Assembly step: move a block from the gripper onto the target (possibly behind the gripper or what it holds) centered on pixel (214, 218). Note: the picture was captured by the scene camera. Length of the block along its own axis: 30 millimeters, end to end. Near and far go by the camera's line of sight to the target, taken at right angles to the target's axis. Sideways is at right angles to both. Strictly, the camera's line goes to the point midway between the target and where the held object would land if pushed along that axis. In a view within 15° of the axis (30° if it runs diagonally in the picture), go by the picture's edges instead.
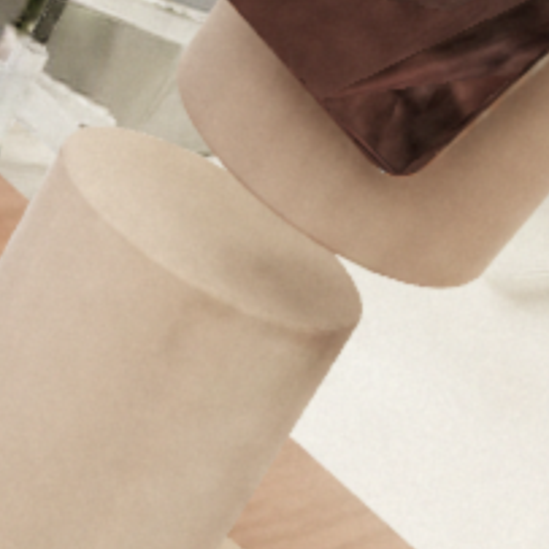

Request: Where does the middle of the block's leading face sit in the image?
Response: (329, 158)
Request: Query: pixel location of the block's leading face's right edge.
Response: (484, 268)
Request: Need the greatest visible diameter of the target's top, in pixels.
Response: 347
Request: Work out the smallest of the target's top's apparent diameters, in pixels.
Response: 112
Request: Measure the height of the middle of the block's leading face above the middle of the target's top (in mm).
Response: 10
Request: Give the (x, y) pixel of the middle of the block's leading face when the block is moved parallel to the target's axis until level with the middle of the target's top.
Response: (267, 260)
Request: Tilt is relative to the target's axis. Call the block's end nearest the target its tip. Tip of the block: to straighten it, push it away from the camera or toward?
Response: Toward
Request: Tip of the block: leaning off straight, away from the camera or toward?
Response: Away
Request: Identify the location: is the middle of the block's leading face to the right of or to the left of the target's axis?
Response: right
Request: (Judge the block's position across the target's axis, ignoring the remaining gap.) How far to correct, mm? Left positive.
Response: 5 mm
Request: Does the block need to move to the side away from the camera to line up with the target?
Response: Yes
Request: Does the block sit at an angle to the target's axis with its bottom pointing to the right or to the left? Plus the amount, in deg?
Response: 5 degrees left
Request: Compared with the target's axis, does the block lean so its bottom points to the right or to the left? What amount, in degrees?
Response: 5 degrees left
